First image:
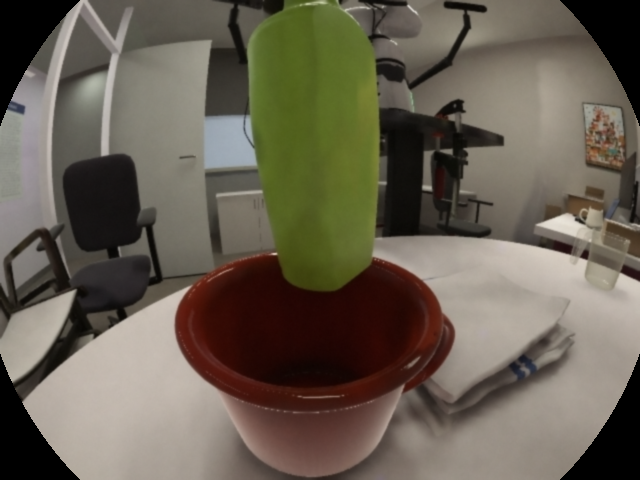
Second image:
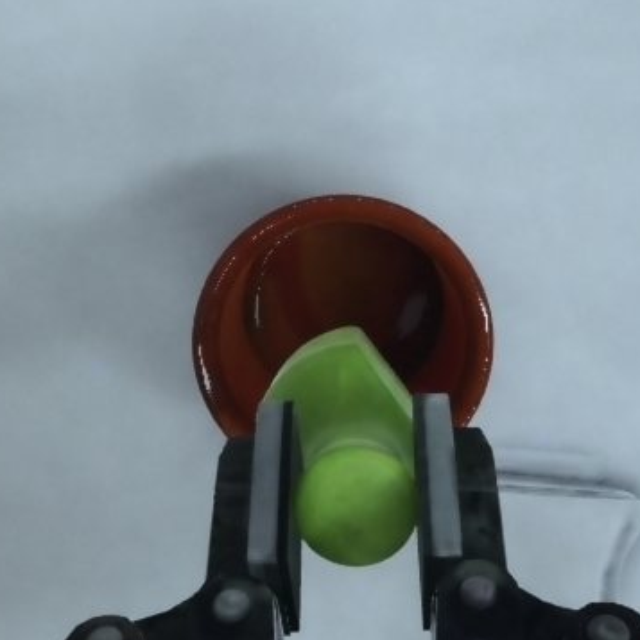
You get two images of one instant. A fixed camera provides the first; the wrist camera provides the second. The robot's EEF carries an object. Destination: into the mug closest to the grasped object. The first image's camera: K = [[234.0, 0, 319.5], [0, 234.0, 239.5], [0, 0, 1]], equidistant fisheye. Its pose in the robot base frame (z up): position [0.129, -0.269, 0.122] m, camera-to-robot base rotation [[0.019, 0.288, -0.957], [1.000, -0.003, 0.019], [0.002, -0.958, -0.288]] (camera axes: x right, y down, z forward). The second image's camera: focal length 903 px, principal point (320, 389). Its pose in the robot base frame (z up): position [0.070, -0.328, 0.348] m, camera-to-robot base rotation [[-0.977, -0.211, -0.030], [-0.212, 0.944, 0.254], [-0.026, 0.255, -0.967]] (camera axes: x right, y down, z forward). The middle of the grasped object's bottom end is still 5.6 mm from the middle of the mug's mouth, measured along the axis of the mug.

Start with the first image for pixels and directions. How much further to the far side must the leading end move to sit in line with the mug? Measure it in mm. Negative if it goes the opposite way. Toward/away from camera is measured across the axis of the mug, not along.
-5.7
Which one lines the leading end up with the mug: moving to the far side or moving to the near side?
near side
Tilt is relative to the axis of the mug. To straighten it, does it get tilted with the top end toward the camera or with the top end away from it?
Top away
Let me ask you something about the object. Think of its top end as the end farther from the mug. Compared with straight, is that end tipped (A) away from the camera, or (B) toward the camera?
B
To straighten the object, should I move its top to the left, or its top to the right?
Top to the right
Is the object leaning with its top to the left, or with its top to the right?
Top to the left
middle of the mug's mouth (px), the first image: (307, 290)
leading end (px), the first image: (329, 269)
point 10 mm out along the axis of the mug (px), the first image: (307, 264)
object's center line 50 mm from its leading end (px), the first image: (319, 122)
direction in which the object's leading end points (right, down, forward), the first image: [0.07, 0.95, 0.31]
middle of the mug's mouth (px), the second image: (341, 349)
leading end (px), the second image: (354, 381)
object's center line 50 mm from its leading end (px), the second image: (354, 417)
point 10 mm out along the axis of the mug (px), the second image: (341, 357)
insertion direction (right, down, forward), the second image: [0.03, -0.25, 0.97]
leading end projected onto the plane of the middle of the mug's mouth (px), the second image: (354, 377)
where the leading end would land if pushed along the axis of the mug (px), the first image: (328, 283)
